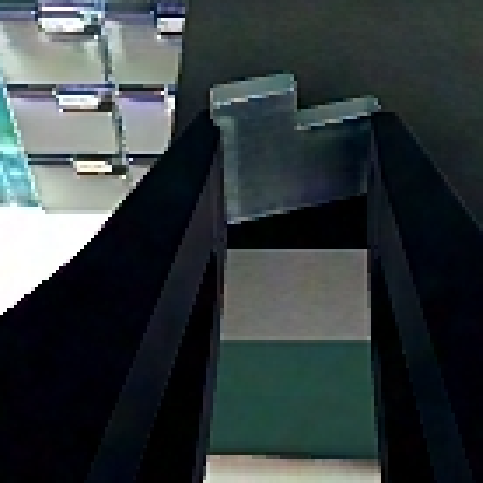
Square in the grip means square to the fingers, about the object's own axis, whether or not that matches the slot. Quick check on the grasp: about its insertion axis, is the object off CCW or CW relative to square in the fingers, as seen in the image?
CCW
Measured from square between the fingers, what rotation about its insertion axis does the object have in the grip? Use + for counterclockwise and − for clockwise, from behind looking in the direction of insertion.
15.4°
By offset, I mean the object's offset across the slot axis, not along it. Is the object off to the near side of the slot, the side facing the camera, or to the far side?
near
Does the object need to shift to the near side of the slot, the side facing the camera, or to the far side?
far
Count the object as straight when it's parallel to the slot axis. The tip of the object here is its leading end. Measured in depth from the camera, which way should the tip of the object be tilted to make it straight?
Away from the camera
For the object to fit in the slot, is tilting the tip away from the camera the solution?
Yes
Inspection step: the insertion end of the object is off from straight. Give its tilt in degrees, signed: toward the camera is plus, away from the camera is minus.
7.6°
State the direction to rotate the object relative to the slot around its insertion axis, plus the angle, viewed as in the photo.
clockwise, 14.7°
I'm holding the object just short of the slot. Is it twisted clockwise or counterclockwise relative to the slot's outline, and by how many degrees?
Counterclockwise, 14.7 degrees.
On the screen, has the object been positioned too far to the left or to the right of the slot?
It has been positioned too far to the left.
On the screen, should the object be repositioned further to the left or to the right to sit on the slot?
It should be repositioned further to the right.
